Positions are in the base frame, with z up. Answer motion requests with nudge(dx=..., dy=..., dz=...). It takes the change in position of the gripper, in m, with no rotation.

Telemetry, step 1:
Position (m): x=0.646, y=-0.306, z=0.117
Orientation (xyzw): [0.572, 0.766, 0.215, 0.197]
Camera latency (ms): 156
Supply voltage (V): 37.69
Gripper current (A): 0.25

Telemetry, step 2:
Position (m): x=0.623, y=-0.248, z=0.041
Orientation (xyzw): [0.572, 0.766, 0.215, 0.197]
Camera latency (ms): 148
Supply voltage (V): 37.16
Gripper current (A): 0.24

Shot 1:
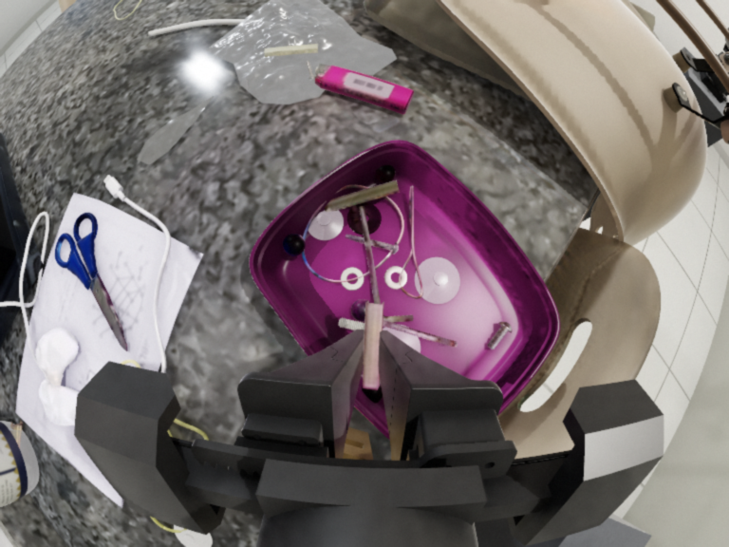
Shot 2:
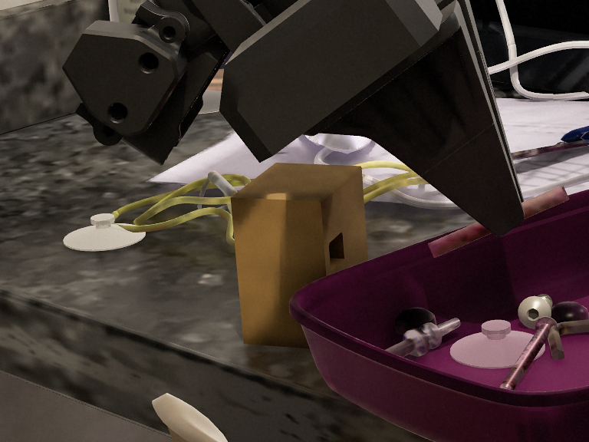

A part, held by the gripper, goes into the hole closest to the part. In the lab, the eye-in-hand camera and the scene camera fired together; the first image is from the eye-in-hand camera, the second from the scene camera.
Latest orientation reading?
[0.572, 0.766, 0.215, 0.197]
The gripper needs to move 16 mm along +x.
nudge(dx=0.016, dy=0.000, dz=0.000)
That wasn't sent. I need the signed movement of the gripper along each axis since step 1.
x=-0.023, y=0.058, z=-0.076
